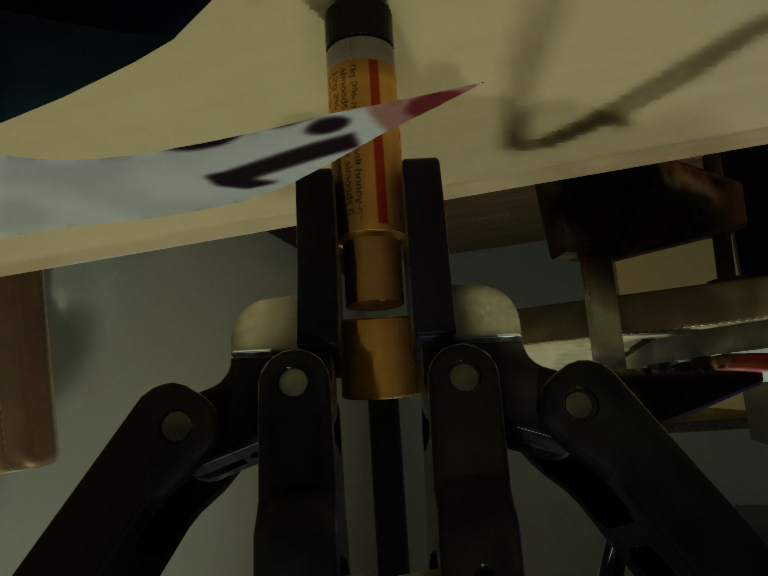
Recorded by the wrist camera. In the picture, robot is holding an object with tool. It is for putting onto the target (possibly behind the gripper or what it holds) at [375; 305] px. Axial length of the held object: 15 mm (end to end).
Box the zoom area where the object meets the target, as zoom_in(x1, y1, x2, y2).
zoom_in(280, 260, 450, 430)
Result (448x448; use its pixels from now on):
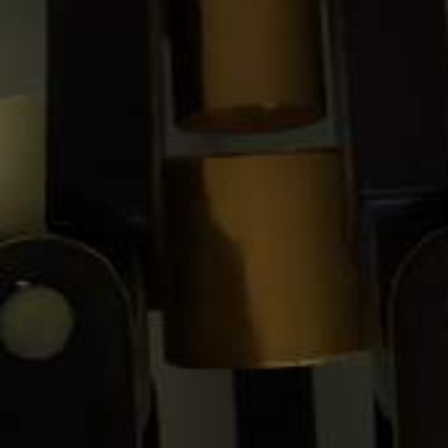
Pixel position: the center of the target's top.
(250, 120)
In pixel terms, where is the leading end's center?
(254, 152)
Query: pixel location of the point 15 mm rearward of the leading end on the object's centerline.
(266, 353)
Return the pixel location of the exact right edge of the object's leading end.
(356, 146)
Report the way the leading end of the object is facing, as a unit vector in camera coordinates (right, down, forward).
[-0.06, -1.00, 0.06]
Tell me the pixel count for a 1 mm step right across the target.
13.3
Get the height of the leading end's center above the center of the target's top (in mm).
3 mm
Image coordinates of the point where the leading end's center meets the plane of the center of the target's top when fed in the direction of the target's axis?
(252, 119)
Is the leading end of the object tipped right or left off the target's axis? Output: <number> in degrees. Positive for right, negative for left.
0
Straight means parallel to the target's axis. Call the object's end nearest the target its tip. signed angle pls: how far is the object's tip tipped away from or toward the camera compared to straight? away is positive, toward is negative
-9°
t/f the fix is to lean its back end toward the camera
true
